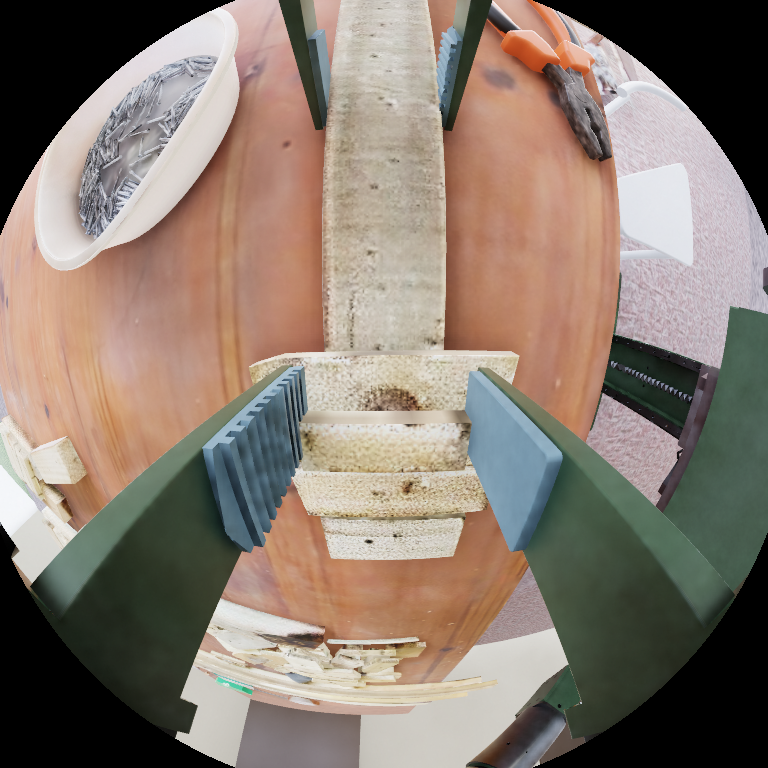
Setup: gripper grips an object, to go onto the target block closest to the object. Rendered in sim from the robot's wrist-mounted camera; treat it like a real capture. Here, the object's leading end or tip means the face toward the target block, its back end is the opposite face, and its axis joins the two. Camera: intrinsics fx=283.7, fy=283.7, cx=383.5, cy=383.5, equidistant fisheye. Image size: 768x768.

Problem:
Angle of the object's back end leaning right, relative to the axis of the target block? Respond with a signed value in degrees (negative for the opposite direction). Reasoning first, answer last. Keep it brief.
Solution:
Leading end at (384, 434)
10 mm back along its center line: (384, 452)
If it were straight, that would be at (384, 451)
The difference has a component of 0.1 px left
At about 3.63 px/mm, that's 0.1 / 3.63 = 0.0 mm
Its back end leans asin(0.0 / 10) = 0° that way
Answer: 0

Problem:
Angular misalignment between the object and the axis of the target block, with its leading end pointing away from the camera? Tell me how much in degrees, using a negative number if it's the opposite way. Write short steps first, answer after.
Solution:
If it were straight, the object would be seen about 29° from end-on
It's seen about 29° from end-on
Its back end leans 29 - 29 = 0°
Answer: 0

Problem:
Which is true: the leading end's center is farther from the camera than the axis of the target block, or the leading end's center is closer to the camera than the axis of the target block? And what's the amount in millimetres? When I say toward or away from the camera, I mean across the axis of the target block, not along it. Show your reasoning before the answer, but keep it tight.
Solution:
Leading end at (384, 434), target block at (384, 417)
Gap along the axis ≈ 23.0 mm
Pushed straight on, it lands at (384, 405)
Its miss has a component of 11.9 px closer to the camera
Scale that way ≈ 2.37 px/mm
Offset = 11.9 / 2.37 = 5.0 mm
Answer: 5.0 mm closer

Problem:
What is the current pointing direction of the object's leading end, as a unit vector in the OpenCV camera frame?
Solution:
[0.00, -0.33, 0.94]
